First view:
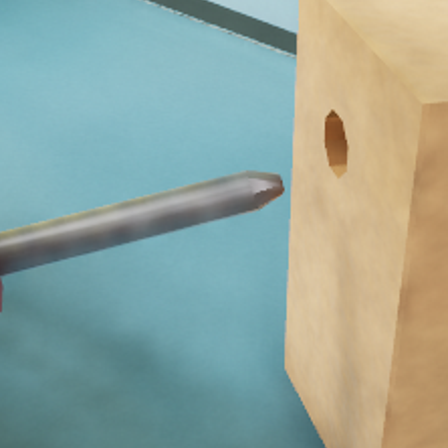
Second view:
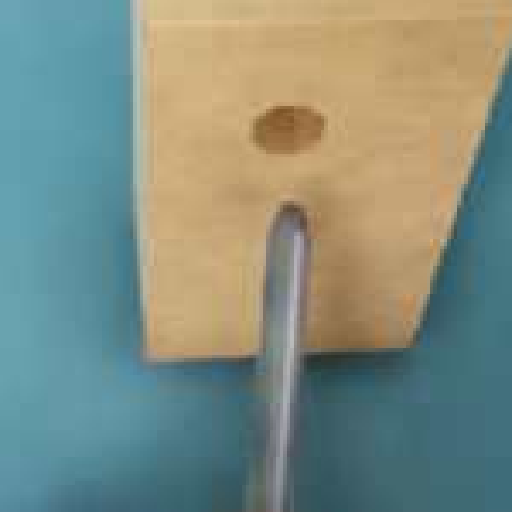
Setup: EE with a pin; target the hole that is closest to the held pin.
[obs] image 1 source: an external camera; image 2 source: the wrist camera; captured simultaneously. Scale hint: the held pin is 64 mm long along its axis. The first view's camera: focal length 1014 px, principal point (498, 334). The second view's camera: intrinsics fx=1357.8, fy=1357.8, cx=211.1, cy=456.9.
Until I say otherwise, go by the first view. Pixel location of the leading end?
(282, 182)

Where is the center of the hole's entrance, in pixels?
(335, 144)

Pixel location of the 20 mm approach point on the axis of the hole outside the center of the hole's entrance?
(180, 158)

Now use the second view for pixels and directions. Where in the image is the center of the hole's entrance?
(287, 130)

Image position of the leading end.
(291, 205)

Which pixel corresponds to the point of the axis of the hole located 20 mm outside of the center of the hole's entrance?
(307, 274)

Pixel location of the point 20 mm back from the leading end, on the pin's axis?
(279, 371)

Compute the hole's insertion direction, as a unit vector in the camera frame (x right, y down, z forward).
[-0.08, -0.89, 0.44]

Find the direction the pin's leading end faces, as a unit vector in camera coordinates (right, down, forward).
[0.08, -0.98, 0.20]

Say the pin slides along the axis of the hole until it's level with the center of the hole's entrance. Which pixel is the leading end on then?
(285, 157)

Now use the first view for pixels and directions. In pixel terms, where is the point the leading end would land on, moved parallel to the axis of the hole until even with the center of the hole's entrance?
(333, 177)

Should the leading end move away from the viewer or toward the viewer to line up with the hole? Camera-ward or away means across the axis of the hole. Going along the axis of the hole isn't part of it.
toward

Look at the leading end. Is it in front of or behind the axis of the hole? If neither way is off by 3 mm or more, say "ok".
ok

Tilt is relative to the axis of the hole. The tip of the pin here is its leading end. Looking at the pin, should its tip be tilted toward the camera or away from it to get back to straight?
away

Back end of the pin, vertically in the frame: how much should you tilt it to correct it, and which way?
8°, up

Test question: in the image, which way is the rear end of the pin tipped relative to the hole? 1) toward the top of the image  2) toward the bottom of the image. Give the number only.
2
